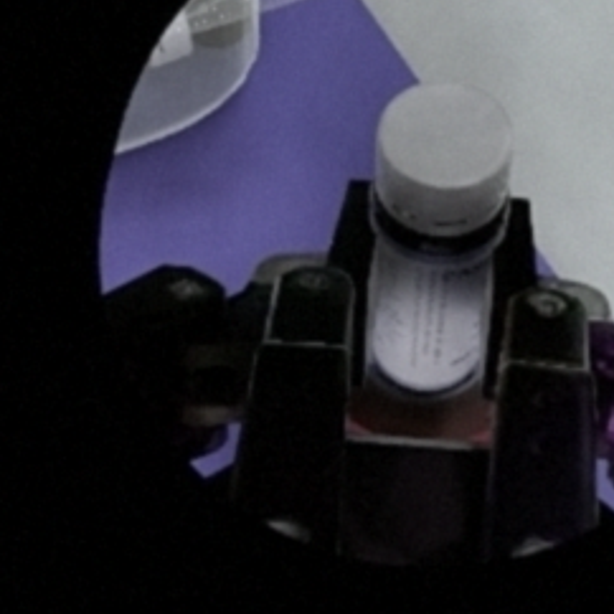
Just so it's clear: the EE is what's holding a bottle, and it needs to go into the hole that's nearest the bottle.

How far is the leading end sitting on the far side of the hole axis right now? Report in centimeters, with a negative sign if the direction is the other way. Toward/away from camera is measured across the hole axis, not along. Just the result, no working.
-0.3
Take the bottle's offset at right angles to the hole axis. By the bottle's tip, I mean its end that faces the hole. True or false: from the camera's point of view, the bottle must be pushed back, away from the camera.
True
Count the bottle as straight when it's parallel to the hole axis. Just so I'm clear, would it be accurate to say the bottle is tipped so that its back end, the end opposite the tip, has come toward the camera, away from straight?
Yes
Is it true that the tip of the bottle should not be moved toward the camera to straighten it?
No
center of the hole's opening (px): [426, 340]
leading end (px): [426, 347]
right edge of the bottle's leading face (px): [479, 352]
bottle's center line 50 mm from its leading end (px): [437, 224]
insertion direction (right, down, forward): [-0.07, 0.68, 0.73]
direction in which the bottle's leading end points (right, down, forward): [-0.07, 0.63, 0.77]
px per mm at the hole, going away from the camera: 3.9
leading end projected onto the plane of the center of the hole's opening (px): [425, 353]
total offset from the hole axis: 0.3 cm
